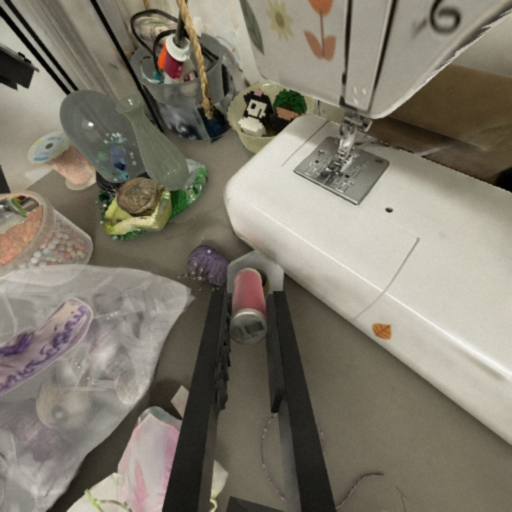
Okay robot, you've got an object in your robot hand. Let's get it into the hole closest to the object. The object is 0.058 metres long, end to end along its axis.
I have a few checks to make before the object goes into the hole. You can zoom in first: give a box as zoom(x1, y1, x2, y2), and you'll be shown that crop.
zoom(210, 250, 320, 360)
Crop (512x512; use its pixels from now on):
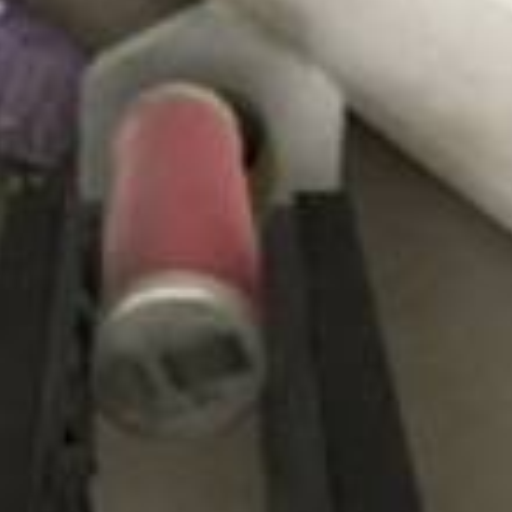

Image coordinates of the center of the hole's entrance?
(209, 160)

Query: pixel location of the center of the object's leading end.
(176, 141)

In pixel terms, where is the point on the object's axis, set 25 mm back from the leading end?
(176, 219)

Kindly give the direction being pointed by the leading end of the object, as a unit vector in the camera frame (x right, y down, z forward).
[-0.04, -0.33, 0.94]

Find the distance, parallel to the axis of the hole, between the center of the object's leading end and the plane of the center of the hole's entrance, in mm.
Hard to tell when looking along the axis: about 6 to 24 mm. A side view would help.

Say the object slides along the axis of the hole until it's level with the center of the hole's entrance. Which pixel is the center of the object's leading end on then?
(176, 129)

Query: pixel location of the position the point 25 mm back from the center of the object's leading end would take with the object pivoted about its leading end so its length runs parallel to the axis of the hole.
(174, 176)

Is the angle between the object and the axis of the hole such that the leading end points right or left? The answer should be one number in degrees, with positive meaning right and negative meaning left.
-1

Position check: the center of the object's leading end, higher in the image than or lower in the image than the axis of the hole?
Higher

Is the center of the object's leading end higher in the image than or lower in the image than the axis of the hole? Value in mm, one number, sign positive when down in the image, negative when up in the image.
-5.5

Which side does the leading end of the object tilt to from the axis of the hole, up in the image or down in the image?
Up
